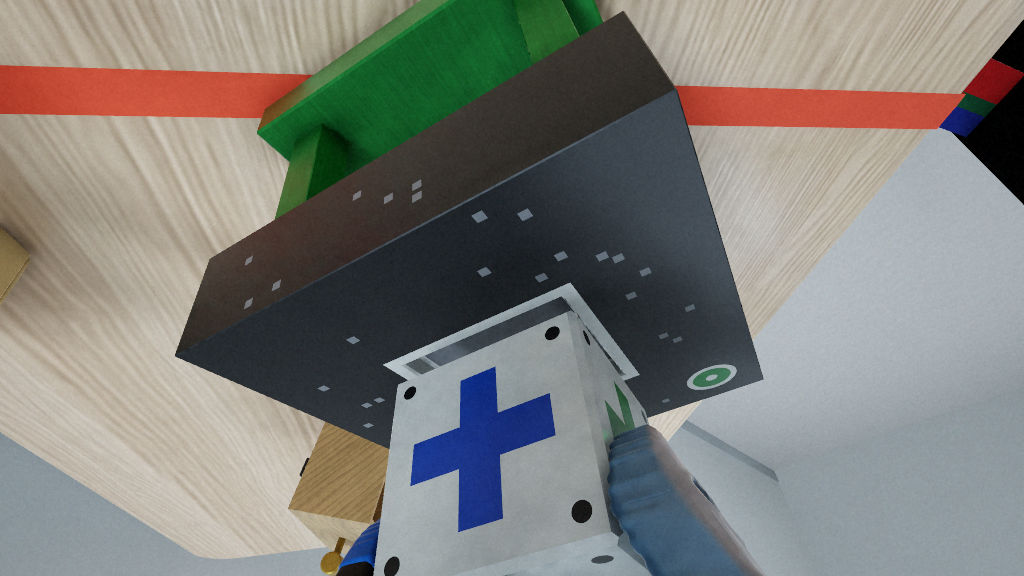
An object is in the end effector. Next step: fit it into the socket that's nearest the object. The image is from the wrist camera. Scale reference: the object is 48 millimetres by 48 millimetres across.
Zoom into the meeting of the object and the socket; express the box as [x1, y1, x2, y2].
[170, 16, 730, 576]
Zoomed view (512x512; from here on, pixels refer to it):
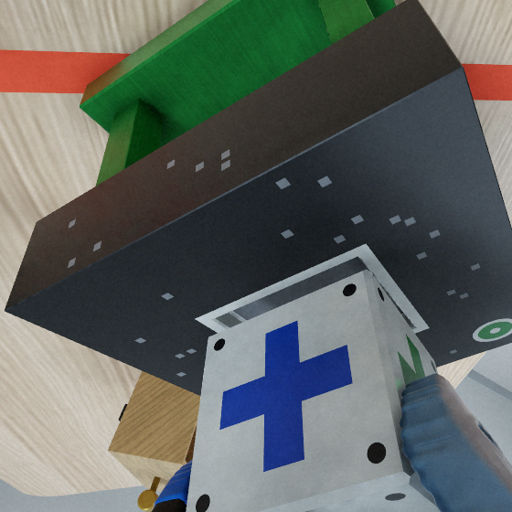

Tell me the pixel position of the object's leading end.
(326, 347)

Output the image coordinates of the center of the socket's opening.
(321, 323)

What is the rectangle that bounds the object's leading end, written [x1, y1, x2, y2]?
[204, 263, 434, 406]

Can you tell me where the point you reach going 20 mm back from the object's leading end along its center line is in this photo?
(333, 414)

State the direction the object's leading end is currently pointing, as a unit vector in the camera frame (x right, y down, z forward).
[-0.06, -0.68, 0.73]

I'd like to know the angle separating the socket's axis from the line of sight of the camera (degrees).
60.0

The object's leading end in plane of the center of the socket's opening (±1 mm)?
no

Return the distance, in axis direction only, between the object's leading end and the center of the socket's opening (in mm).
16.7

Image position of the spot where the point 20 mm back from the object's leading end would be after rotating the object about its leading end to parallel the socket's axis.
(338, 418)

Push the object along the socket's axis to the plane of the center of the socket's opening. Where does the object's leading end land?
(318, 298)

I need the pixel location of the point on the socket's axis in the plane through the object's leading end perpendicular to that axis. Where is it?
(329, 370)

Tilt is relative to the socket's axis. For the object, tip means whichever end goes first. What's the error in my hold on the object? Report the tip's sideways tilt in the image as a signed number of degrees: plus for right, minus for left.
2.9°

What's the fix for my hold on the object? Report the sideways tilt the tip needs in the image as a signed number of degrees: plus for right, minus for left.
-2.9°

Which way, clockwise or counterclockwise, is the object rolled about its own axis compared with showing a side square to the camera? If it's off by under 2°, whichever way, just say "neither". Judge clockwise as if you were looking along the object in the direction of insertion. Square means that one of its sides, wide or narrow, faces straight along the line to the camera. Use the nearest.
counterclockwise

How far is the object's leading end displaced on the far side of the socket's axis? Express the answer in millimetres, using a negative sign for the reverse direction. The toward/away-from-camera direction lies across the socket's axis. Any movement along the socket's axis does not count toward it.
-15.5

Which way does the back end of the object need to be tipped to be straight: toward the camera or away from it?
The back end needs to be tipped away from the camera.

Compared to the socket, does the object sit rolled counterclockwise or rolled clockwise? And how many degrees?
0.2° counterclockwise
